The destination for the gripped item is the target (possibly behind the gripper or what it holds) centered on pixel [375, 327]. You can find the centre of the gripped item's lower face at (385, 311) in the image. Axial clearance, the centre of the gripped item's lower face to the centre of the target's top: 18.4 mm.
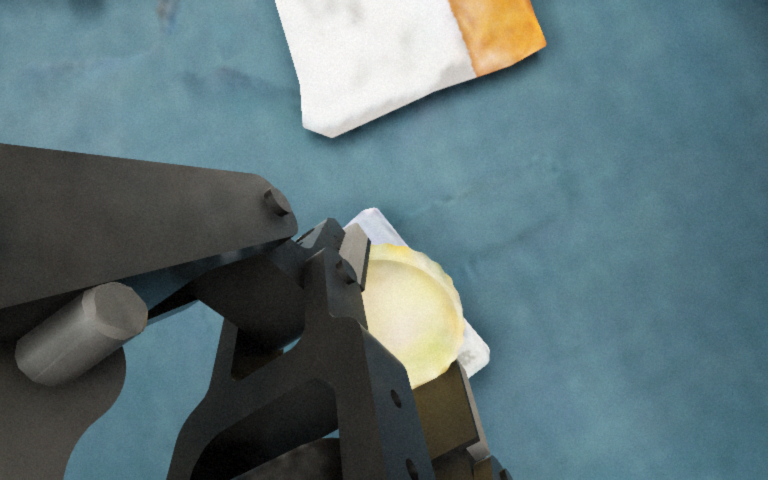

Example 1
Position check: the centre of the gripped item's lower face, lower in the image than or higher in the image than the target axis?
Higher

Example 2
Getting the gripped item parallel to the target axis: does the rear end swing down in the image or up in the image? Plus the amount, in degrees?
Up, 24°

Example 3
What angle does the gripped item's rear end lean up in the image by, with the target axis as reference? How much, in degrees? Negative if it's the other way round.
-24

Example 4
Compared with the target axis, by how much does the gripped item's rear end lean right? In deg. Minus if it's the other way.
0
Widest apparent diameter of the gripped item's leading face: 149 px
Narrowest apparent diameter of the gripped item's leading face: 129 px
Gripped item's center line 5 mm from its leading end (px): (384, 320)
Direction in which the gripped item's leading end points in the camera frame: [0.08, -0.36, 0.93]
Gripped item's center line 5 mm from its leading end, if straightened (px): (383, 313)
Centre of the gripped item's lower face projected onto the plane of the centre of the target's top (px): (389, 305)
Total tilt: 24°
